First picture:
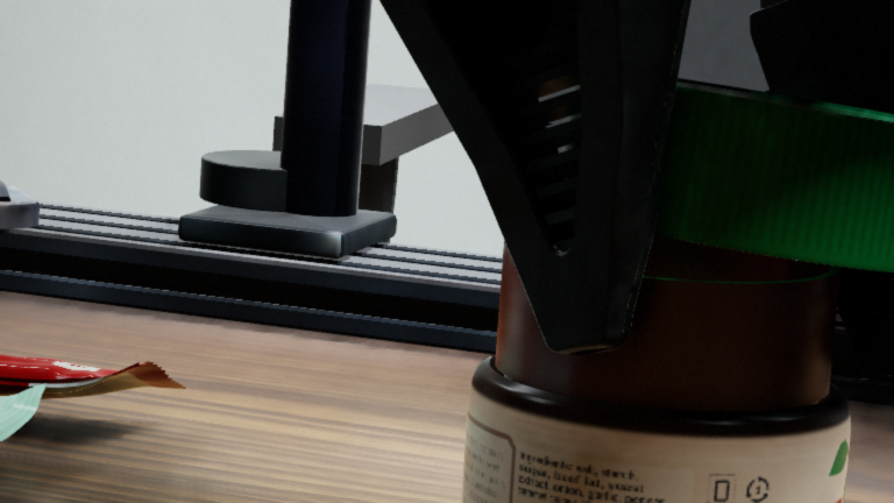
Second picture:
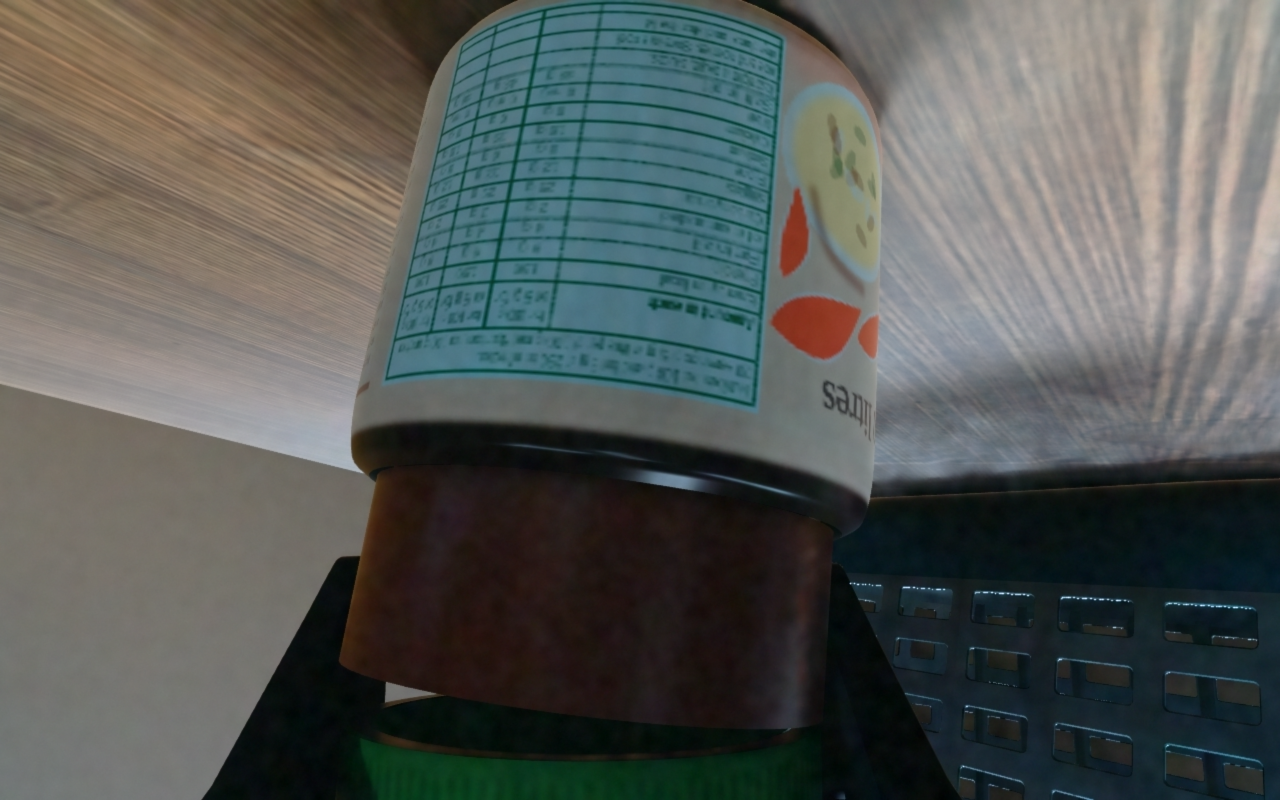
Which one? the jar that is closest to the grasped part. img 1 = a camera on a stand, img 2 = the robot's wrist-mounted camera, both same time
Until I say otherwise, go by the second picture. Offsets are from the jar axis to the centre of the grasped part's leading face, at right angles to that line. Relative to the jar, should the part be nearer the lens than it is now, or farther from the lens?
Nearer
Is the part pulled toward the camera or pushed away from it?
pushed
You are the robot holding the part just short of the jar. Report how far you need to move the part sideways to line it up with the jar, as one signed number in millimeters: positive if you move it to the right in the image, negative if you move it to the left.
-1 mm
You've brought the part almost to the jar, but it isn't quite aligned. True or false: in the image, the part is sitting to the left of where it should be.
False
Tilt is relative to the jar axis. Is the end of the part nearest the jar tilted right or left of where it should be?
left
